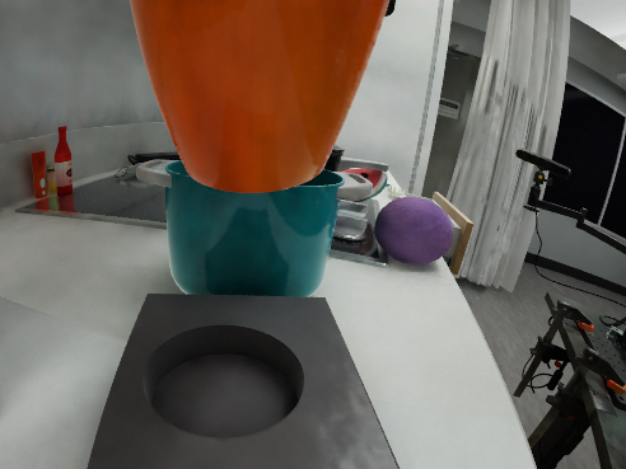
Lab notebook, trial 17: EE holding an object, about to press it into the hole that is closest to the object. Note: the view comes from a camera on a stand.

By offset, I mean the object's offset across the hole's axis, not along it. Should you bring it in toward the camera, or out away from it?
In toward the camera
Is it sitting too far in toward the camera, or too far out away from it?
Too far out away from it
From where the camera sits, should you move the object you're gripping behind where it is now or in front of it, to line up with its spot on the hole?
In front
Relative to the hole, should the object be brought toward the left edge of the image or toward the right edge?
It should be brought toward the left edge.
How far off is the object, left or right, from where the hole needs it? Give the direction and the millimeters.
8 mm right
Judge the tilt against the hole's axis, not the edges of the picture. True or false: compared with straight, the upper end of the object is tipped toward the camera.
True
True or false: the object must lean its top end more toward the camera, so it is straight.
False
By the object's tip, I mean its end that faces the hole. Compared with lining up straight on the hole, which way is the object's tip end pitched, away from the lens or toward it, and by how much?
Away from the lens, 20°
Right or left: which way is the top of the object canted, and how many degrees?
Left, 6 degrees
